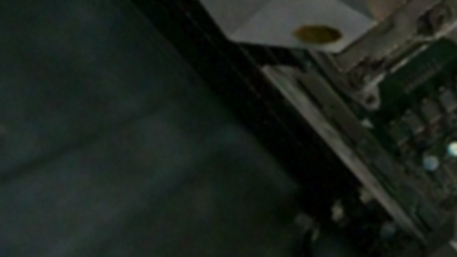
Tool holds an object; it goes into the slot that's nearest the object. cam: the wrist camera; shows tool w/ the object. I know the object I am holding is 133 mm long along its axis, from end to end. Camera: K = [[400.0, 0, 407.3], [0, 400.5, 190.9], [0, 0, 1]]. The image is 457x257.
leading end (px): [291, 68]
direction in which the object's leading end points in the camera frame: [-0.66, -0.75, -0.12]
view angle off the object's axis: 74 degrees

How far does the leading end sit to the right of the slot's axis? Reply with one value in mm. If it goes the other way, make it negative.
-13

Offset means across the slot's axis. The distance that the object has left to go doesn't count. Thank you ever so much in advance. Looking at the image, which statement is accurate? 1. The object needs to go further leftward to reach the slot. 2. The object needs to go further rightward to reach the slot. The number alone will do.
2

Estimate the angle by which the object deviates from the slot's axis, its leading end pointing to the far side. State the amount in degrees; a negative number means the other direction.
4

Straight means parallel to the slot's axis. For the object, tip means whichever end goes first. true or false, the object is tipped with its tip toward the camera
false

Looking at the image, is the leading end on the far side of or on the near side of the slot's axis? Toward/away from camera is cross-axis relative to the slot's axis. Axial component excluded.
near side
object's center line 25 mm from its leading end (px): [352, 138]
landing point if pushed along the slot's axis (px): [281, 55]

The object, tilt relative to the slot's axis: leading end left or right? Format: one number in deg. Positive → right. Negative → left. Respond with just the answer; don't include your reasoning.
-6
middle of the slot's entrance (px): [322, 35]
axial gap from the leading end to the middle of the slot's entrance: 4 mm
